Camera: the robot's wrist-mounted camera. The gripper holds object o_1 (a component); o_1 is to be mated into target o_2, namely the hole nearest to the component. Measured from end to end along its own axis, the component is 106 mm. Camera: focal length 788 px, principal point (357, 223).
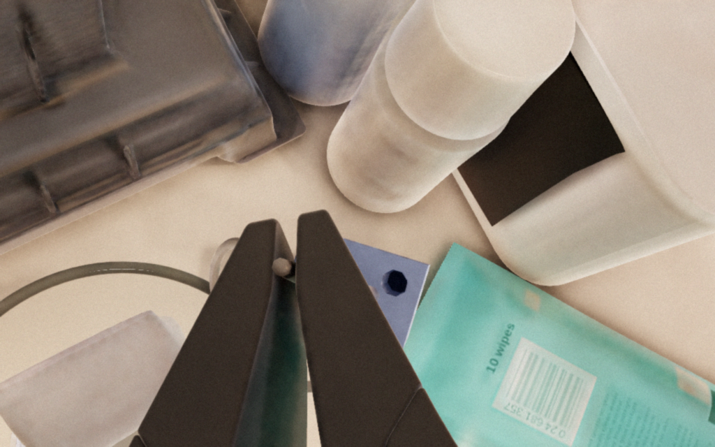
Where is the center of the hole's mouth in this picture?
(394, 283)
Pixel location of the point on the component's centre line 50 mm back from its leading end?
(343, 288)
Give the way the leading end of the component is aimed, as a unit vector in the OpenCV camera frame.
[0.11, 0.12, 0.99]
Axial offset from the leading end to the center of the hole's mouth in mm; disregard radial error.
Unclear when looking along the axis: roughly 0 to 11 mm. A look from the side would help.
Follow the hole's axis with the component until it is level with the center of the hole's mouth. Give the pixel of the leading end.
(370, 295)
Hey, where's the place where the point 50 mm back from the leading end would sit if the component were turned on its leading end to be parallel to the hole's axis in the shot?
(345, 306)
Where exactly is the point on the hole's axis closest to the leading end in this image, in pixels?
(393, 283)
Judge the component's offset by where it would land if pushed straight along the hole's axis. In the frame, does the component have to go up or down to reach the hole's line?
It has to go up in the frame.
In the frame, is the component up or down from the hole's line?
It's down from the line in the frame.
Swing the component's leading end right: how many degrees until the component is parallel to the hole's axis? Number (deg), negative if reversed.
0
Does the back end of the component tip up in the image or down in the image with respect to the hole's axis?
up
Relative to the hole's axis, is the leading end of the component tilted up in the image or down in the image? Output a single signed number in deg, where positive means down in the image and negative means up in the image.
4
